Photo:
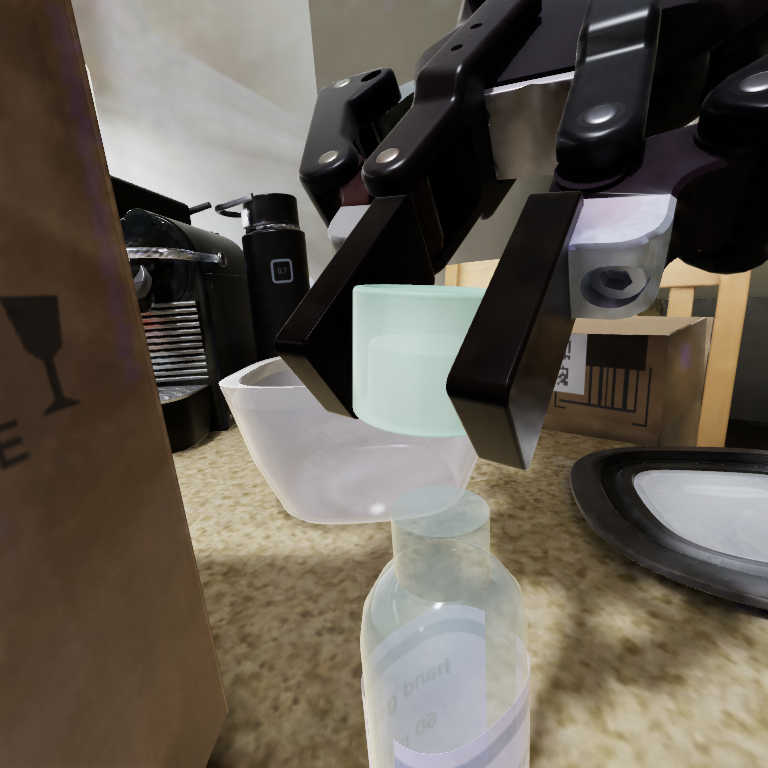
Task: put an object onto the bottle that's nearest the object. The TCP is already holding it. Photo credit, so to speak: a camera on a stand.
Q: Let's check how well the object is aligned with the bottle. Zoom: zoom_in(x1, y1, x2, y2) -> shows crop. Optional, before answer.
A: zoom_in(220, 220, 620, 620)
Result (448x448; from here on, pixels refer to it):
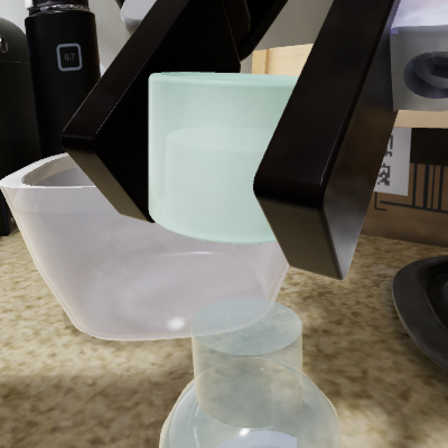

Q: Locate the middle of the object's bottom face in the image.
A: (229, 214)

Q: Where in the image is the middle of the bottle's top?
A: (245, 322)

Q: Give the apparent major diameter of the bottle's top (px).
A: 111

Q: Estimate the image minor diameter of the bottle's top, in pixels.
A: 58

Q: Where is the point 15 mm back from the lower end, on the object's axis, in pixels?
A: (234, 115)

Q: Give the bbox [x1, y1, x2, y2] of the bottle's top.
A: [190, 297, 301, 355]

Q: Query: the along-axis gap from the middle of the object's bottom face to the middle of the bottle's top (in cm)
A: 2.13

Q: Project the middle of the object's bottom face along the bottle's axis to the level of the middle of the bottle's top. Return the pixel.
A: (235, 340)

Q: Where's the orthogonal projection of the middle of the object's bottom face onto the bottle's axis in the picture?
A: (239, 204)

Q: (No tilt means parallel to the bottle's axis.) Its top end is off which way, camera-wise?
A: Toward the camera.

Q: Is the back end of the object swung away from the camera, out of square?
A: No

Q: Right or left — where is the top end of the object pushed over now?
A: It is pushed over to the right.

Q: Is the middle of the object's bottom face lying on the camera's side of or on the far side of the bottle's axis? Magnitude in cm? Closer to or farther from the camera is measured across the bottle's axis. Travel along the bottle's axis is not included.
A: 0.53 cm to the camera's side

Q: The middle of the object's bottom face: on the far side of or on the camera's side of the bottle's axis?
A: camera's side

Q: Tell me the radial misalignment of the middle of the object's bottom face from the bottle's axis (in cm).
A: 0.56
